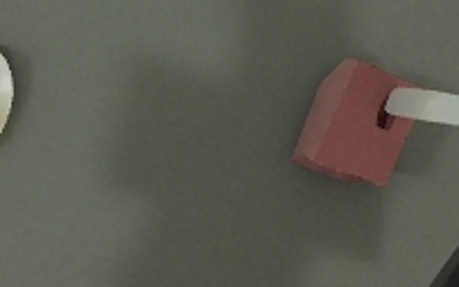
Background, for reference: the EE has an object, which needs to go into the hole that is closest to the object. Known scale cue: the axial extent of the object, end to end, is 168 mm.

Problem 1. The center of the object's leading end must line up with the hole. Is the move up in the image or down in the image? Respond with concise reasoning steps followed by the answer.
Leading end at (391, 100), hole at (388, 110)
Gap along the axis ≈ 2.5 mm
Pushed straight in, it lands at (389, 99)
Its miss has a component of 10.2 px up in the image
Scale that way ≈ 2.4 px/mm
Offset = 10.2 / 2.4 = 4.2 mm
Answer: Down
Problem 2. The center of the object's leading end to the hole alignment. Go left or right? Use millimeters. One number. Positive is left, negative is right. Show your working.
Leading end at (391, 100), hole at (388, 110)
Gap along the axis ≈ 2.5 mm
Pushed straight in, it lands at (389, 99)
Its miss has a component of 1.0 px right
Scale that way ≈ 2.43 px/mm
Offset = 1.0 / 2.43 = 0.4 mm
Answer: 0.4
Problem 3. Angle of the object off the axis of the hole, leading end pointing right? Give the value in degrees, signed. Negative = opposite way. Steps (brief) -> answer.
Leading end at (391, 100)
50 mm back along its center line: (428, 106)
If it were straight, that would be at (428, 108)
The difference has a component of 0.1 px left
At about 2.85 px/mm, that's 0.1 / 2.85 = 0.0 mm
Its tail end leans asin(0.0 / 50) = 0° that way
Answer: 0
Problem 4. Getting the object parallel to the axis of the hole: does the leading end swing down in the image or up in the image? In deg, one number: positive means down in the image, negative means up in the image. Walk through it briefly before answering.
Leading end at (391, 100)
50 mm back along its center line: (428, 106)
If it were straight, that would be at (428, 108)
The difference has a component of 2.2 px up in the image
At about 2.91 px/mm, that's 2.2 / 2.91 = 0.8 mm
Its tail end leans asin(0.8 / 50) = 1° that way, so its leading end points down in the image
Answer: -1
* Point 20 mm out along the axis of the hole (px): (402, 113)
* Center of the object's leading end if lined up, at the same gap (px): (390, 110)
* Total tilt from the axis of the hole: 1°
